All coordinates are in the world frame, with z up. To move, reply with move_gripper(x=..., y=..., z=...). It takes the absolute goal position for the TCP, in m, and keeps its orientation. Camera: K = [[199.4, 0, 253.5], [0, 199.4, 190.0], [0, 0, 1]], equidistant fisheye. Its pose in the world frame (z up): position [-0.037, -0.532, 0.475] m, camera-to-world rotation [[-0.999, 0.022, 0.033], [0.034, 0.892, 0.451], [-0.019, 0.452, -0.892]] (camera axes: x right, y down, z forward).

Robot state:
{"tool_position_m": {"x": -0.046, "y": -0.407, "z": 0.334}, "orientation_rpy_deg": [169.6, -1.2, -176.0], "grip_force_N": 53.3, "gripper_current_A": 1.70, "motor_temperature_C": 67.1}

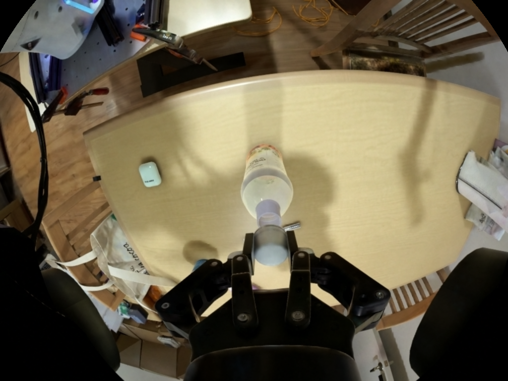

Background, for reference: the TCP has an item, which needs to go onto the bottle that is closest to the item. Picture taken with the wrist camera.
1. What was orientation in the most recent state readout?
[169.6, -1.2, -176.0]

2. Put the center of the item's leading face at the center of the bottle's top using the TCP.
move_gripper(x=-0.046, y=-0.410, z=0.315)

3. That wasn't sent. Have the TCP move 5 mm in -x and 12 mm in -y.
move_gripper(x=-0.051, y=-0.419, z=0.334)
